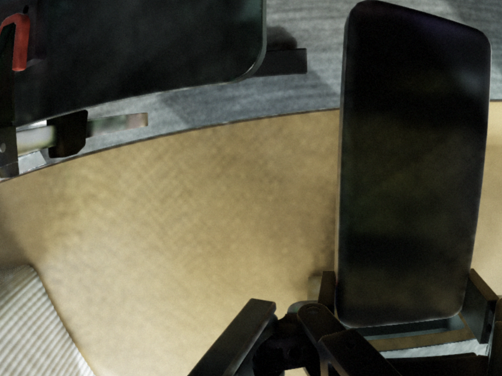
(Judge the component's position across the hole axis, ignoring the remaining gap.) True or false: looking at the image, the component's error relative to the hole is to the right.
False

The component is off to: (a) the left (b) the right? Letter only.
a

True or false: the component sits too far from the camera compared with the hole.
False

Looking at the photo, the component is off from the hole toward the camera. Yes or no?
Yes

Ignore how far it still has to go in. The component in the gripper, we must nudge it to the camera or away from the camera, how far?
Away from the camera, 9.0 mm.
